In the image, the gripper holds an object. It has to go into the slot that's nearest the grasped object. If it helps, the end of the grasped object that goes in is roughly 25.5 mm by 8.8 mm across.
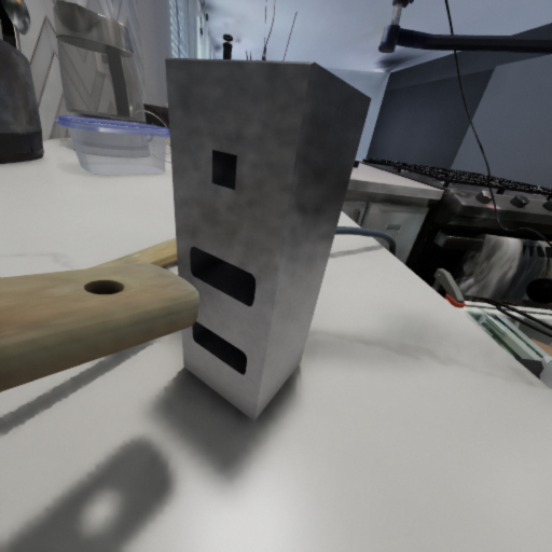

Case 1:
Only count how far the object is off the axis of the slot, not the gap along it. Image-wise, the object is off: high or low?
High

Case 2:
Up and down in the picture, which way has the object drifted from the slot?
Up

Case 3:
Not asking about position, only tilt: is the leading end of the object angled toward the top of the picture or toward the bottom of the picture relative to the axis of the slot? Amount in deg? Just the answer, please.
down, 12°

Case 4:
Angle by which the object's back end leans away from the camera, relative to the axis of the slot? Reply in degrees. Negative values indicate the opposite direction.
-5

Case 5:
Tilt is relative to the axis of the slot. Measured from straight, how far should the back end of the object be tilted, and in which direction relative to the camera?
5°, away from the camera

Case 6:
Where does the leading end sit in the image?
(180, 288)

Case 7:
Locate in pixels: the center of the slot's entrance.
(220, 275)

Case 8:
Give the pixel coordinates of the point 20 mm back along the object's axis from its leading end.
(100, 305)

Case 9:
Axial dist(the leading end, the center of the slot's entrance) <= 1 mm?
no

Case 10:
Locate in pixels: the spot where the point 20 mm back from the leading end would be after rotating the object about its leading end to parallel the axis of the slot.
(105, 323)

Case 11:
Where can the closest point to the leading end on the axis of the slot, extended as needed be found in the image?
(182, 293)

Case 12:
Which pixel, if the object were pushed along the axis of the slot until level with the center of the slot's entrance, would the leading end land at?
(218, 270)
